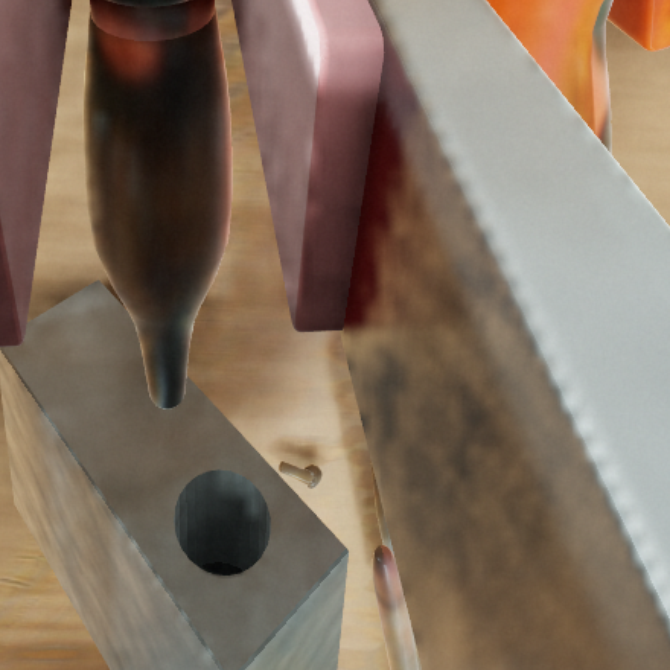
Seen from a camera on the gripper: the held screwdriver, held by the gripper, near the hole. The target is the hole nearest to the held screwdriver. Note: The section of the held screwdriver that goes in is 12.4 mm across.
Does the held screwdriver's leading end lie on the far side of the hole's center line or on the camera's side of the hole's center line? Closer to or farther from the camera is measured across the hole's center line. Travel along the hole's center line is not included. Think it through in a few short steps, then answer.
Leading end at (167, 397), hole at (222, 519)
Gap along the axis ≈ 28.7 mm
Pushed straight in, it lands at (170, 543)
Its miss has a component of 25.4 px towards the camera
Scale that way ≈ 7.61 px/mm
Offset = 25.4 / 7.61 = 3.3 mm
=> camera's side

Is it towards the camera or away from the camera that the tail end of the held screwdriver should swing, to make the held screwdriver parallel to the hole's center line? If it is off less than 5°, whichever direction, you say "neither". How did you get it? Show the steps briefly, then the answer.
If it were straight, the held screwdriver would be seen about 38° from end-on
It's seen about 36° from end-on
Its tail end leans 38 - 36 = 2° towards the camera, so its leading end points away from the camera
=> neither
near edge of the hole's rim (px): (224, 575)
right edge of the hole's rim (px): (270, 520)
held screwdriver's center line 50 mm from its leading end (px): (155, 70)
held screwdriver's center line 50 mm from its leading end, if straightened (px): (160, 61)
